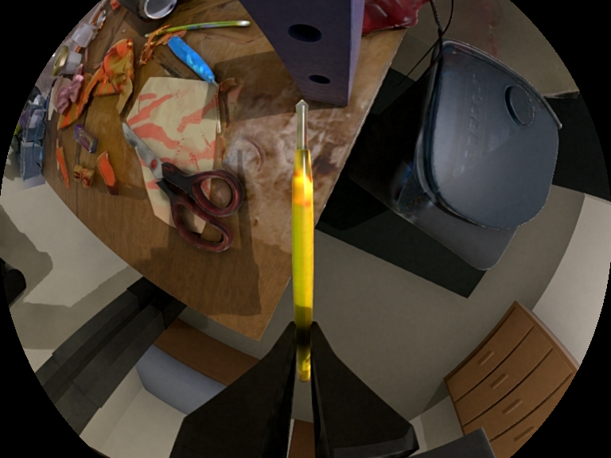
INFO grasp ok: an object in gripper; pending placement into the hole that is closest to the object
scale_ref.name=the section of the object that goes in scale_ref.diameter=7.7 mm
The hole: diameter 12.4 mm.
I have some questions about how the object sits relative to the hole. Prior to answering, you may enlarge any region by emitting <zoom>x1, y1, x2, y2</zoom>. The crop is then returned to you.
<zoom>220, 0, 430, 210</zoom>
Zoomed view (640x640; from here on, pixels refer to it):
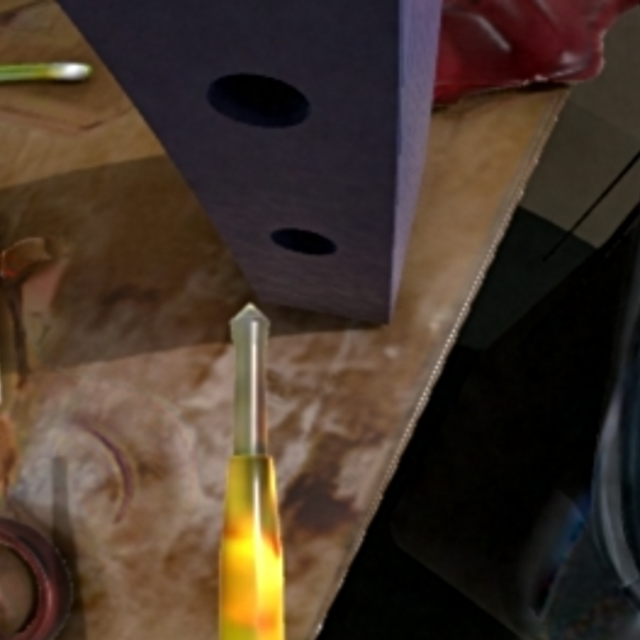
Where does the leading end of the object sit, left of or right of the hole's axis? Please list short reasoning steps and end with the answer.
Leading end at (250, 303), hole at (258, 102)
Gap along the axis ≈ 26.2 mm
Pushed straight in, it lands at (295, 123)
Its miss has a component of 42.3 px right
Scale that way ≈ 8.45 px/mm
Offset = 42.3 / 8.45 = 5.0 mm
Answer: right
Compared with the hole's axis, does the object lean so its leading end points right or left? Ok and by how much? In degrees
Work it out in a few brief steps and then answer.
Leading end at (250, 303)
30 mm back along its center line: (250, 554)
If it were straight, that would be at (196, 550)
The difference has a component of 53.9 px right
At about 8.55 px/mm, that's 53.9 / 8.55 = 6.3 mm
Its back end leans asin(6.3 / 30) = 12° that way, so its leading end points left
Answer: left, 12 degrees
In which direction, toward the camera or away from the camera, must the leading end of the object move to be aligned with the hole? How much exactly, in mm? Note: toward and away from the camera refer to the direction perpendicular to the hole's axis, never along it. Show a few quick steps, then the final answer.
Leading end at (250, 303), hole at (258, 102)
Gap along the axis ≈ 26.2 mm
Pushed straight in, it lands at (295, 123)
Its miss has a component of 12.4 px away from the camera
Scale that way ≈ 3.98 px/mm
Offset = 12.4 / 3.98 = 3.1 mm
Answer: toward, 3.1 mm
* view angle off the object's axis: 75 degrees
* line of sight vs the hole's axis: 57 degrees
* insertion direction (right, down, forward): [0.21, -0.92, -0.32]
